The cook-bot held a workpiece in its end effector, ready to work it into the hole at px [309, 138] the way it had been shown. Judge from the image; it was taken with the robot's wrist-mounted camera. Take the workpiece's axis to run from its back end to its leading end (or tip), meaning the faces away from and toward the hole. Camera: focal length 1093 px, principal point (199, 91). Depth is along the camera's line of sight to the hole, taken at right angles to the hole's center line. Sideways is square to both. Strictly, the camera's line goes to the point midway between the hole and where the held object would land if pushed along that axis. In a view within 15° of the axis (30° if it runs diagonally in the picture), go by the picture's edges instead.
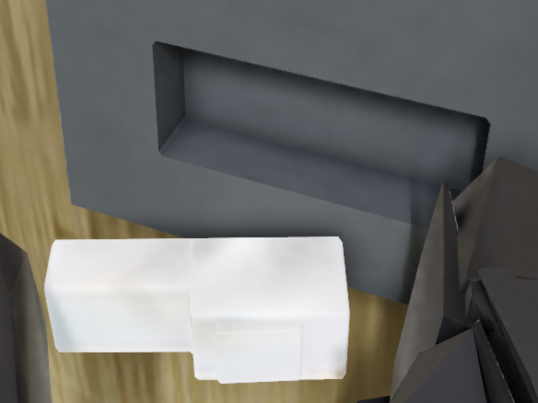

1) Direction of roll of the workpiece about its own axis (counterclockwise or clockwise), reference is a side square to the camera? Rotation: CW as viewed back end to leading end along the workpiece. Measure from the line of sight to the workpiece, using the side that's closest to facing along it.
counterclockwise
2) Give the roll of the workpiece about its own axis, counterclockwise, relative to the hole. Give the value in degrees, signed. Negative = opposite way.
1
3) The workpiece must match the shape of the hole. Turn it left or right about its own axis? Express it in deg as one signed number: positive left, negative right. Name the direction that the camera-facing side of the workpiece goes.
-1
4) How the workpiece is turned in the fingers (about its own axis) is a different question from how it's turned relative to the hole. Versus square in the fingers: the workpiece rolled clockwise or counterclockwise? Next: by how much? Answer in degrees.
counterclockwise, 1°
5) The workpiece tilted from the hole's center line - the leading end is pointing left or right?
left
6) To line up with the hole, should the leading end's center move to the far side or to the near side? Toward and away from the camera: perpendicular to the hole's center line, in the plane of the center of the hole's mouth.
near side
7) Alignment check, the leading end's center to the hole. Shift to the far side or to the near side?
near side
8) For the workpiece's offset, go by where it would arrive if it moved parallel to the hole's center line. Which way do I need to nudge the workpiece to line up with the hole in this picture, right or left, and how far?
Right, 2.4 mm
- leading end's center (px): (198, 269)
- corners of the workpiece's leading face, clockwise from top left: (52, 236), (341, 233), (338, 301), (64, 303)
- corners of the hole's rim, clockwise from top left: (152, 40), (491, 119), (470, 240), (158, 155)
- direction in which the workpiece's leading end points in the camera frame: [0.03, -0.62, 0.79]
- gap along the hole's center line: 7.8 mm
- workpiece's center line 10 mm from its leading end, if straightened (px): (149, 347)
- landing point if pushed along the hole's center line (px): (231, 216)
